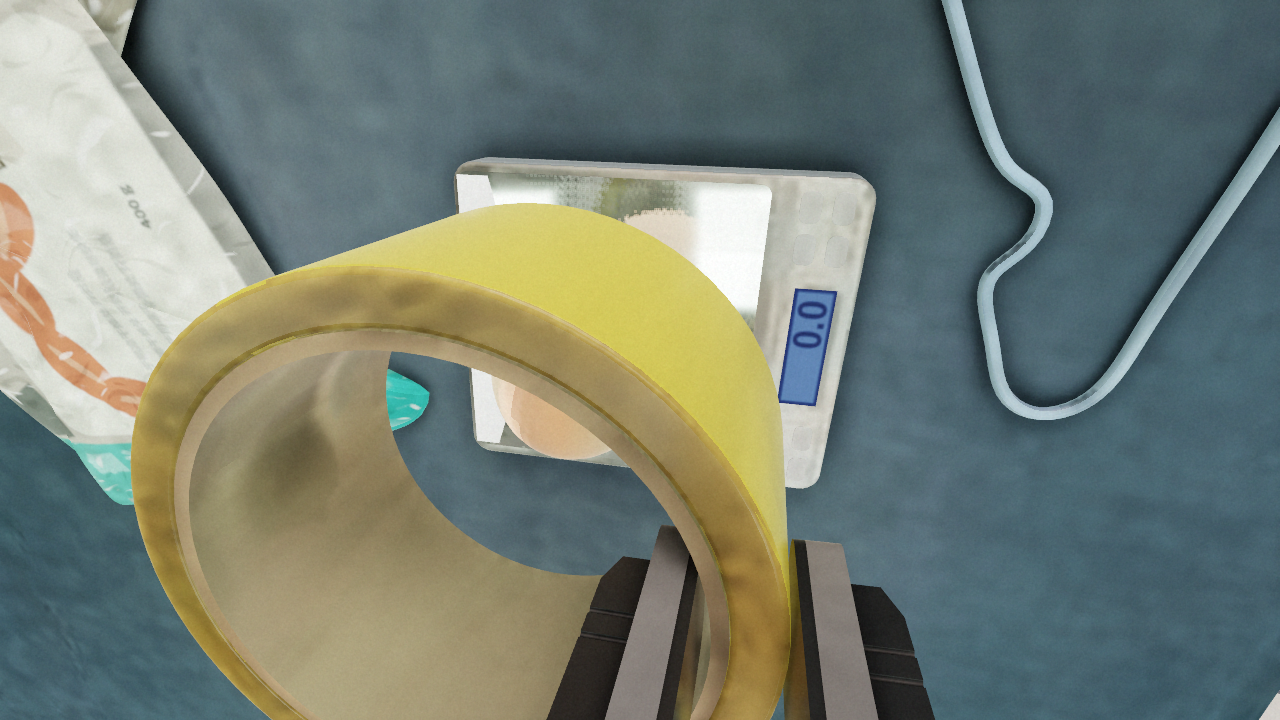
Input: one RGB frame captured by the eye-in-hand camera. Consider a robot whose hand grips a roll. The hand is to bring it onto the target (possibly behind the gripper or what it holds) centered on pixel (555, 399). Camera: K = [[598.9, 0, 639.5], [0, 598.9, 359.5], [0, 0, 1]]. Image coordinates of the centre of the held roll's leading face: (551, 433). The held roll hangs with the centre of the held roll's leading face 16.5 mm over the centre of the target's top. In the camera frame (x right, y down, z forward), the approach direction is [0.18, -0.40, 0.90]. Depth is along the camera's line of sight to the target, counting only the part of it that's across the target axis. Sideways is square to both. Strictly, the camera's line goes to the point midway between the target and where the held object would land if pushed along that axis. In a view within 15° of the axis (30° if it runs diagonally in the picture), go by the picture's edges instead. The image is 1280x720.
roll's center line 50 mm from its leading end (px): (442, 595)
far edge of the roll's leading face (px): (462, 567)
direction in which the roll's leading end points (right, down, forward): [0.19, -0.38, 0.90]
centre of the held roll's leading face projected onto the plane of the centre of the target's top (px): (571, 399)
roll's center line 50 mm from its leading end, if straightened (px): (447, 601)

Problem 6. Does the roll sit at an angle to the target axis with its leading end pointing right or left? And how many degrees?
right, 1°

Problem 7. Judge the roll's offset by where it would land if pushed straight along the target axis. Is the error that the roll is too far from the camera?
No

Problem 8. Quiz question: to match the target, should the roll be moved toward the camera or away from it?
Away from it
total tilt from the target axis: 1°
